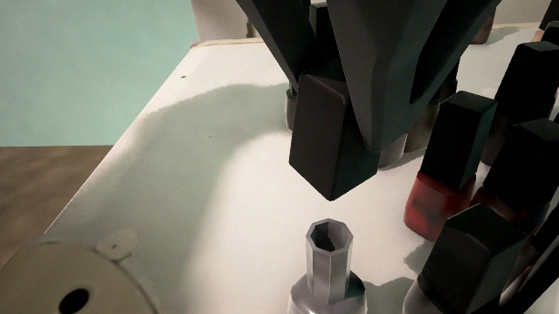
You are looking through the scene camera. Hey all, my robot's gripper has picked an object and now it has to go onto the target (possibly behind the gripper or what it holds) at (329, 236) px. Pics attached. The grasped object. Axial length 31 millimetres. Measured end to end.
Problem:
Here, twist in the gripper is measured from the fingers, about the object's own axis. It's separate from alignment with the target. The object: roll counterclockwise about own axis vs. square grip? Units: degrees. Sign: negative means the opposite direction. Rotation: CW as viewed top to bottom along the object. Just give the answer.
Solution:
-3

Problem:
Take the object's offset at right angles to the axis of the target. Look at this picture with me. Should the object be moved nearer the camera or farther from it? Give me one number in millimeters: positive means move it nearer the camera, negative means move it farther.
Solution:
+8 mm

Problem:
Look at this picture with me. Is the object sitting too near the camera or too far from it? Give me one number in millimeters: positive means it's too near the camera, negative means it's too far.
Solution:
-8 mm

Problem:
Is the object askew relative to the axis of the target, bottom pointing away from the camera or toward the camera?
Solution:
away

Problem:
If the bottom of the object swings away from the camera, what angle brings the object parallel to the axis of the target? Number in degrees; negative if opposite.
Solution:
-6

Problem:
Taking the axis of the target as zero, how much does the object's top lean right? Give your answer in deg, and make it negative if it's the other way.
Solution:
5

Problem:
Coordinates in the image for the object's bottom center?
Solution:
(332, 166)

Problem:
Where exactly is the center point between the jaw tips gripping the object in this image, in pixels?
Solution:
(356, 121)

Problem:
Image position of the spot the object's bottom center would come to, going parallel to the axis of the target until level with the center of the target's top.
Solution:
(330, 216)

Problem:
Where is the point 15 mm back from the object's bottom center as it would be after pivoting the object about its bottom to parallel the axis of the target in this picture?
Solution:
(333, 124)
